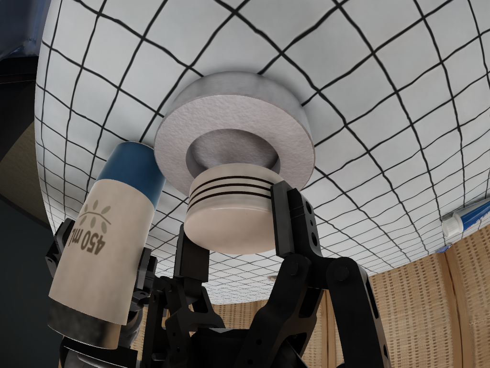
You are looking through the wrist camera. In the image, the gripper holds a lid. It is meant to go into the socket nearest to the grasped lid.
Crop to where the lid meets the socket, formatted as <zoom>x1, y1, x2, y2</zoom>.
<zoom>110, 100, 330, 320</zoom>
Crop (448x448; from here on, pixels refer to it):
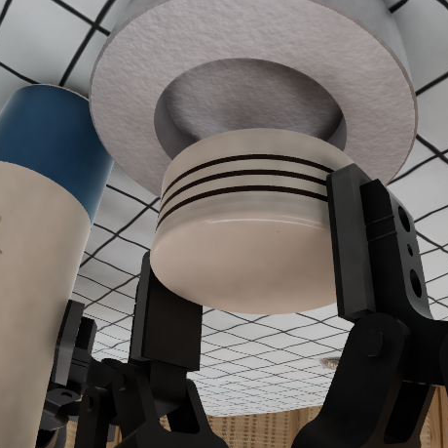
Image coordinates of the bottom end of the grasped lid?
(263, 198)
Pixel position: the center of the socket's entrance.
(249, 136)
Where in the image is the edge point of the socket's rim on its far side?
(243, 193)
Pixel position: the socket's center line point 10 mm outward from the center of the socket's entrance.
(245, 158)
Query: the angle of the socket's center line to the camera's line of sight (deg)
47 degrees
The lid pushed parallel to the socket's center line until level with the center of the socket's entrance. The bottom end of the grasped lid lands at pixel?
(269, 139)
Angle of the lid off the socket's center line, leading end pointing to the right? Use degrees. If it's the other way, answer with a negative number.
-4
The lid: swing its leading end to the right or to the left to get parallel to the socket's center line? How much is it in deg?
Right, 4 degrees
